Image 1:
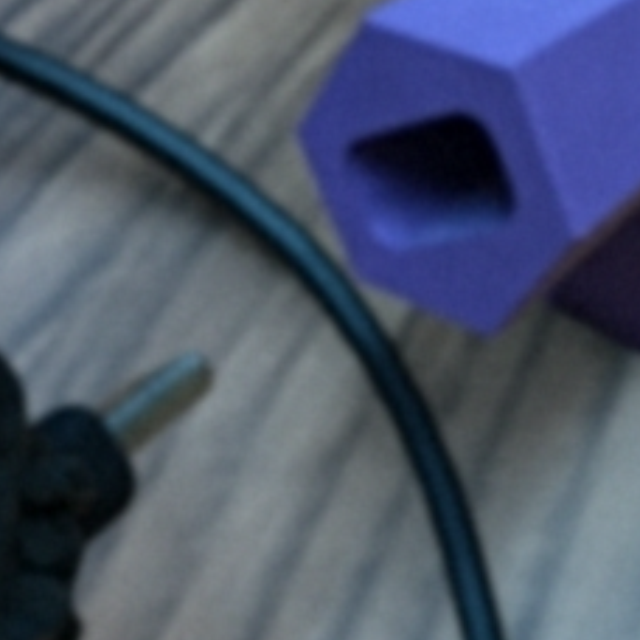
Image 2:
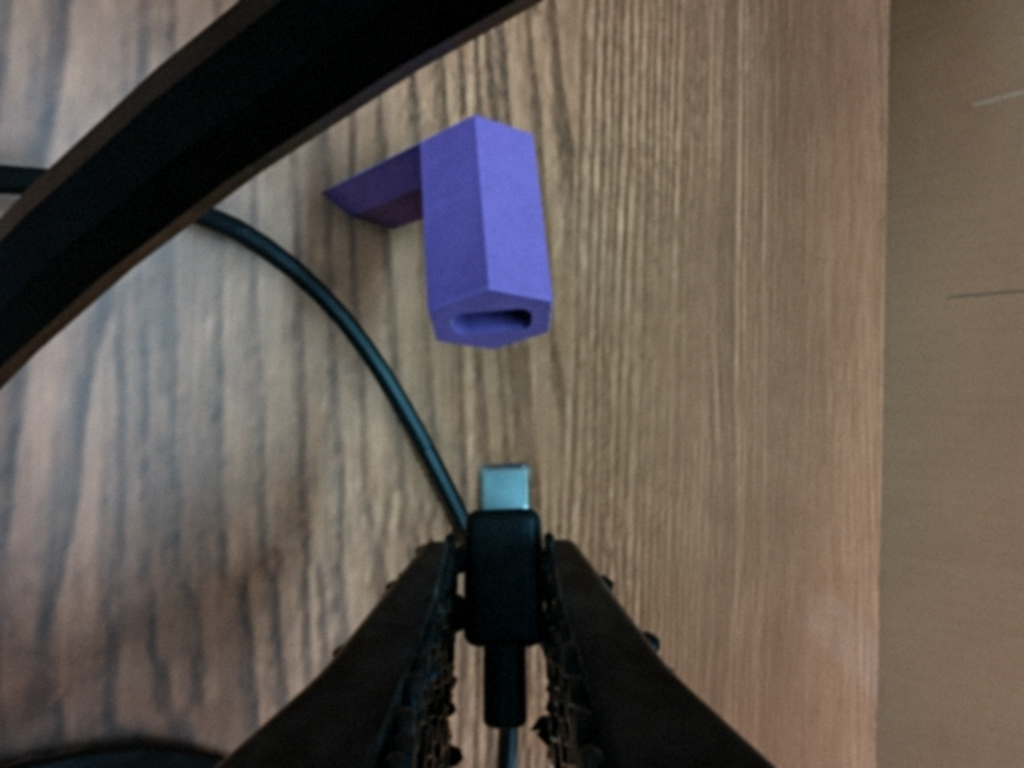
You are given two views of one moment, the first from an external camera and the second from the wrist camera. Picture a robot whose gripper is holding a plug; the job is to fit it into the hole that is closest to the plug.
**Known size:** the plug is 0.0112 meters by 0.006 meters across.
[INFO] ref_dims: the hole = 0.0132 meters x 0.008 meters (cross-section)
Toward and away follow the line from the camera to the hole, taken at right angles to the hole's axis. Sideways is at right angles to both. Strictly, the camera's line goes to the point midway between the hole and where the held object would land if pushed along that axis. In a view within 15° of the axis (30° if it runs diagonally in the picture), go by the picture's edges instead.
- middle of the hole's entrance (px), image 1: [426, 182]
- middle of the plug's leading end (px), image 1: [180, 377]
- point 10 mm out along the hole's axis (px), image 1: [331, 251]
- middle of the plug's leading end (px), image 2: [503, 463]
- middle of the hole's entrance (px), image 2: [491, 322]
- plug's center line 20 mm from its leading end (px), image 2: [504, 601]
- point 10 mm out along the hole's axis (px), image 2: [496, 378]
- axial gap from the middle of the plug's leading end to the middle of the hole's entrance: 24 mm
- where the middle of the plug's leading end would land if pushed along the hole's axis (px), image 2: [491, 323]
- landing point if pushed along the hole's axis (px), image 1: [429, 189]
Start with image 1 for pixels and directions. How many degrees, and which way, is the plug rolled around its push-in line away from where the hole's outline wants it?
10° counterclockwise.
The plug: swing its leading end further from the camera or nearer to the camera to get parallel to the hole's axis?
further
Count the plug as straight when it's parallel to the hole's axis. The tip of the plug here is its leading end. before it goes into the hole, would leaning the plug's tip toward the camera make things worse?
yes
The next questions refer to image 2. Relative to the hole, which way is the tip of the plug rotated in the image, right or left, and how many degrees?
Right, 4 degrees
